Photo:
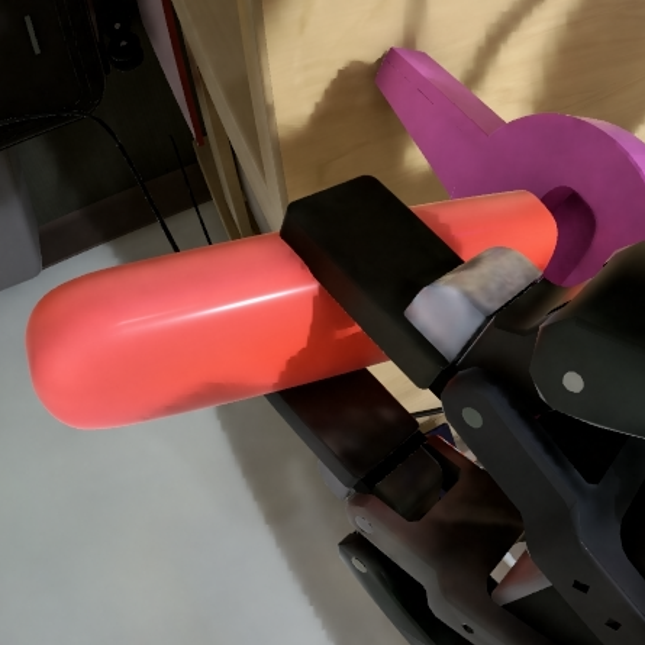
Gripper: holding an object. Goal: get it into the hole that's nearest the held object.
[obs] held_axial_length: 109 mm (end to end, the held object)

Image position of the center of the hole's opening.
(539, 255)
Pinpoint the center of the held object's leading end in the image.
(504, 264)
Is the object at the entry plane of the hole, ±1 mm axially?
No
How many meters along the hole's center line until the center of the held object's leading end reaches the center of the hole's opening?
0.018 m
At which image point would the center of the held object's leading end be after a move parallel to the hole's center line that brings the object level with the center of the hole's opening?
(547, 256)
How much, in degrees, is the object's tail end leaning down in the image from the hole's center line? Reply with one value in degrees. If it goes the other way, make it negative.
3
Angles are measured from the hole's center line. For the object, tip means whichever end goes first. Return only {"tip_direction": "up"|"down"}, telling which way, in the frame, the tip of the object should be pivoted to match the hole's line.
{"tip_direction": "down"}
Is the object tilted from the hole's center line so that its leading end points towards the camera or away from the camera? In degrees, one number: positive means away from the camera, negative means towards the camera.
-4
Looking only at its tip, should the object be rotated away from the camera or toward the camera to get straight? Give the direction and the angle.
Away from the camera, 4°
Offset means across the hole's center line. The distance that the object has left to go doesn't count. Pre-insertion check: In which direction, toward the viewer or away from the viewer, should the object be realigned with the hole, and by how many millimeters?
Away from the viewer, 3 mm
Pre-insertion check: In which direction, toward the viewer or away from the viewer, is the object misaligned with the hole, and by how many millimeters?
Toward the viewer, 3 mm
